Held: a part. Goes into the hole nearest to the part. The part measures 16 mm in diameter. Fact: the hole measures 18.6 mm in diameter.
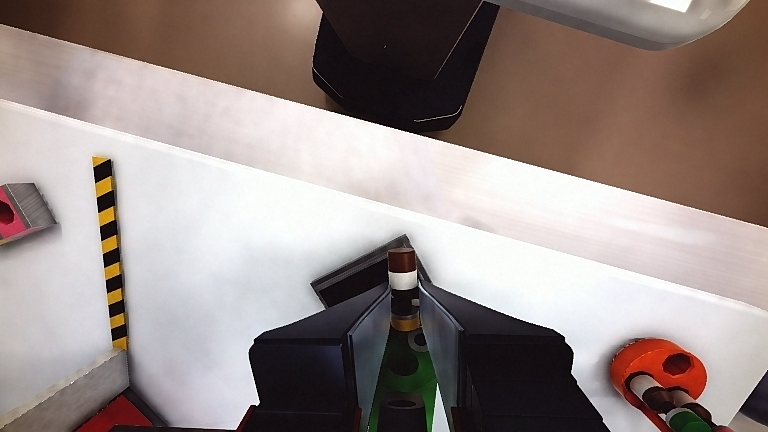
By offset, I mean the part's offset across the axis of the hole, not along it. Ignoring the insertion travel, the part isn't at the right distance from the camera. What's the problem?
It's too far from the camera.
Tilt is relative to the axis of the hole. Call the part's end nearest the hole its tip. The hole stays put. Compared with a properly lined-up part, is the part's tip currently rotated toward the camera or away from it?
The tip is rotated 9° toward the camera.
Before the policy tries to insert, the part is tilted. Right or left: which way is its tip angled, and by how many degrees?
Right, 8 degrees
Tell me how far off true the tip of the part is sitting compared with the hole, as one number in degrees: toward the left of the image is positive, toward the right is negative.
-8°
